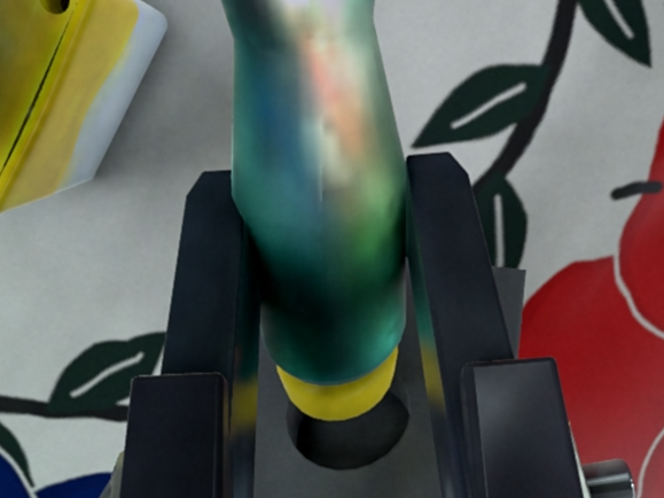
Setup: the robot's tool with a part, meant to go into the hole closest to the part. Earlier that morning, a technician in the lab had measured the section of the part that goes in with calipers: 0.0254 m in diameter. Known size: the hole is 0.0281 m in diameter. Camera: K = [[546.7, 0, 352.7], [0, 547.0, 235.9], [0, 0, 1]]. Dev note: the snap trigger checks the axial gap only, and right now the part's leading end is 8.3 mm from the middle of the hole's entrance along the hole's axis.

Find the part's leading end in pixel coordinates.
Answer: (340, 378)

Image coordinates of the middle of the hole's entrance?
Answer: (347, 407)

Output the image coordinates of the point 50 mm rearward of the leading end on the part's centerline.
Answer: (303, 174)

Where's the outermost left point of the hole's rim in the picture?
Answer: (285, 425)

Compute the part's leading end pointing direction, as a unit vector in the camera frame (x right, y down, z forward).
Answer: [0.10, 0.80, 0.59]

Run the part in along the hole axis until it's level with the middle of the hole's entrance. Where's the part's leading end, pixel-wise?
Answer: (345, 400)

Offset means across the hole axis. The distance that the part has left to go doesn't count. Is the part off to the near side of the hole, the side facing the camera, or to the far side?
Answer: far

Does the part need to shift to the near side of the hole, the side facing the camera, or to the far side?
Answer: near

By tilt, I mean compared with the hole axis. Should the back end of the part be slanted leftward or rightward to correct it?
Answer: It should be slanted leftward.

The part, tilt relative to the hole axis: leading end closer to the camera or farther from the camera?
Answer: closer
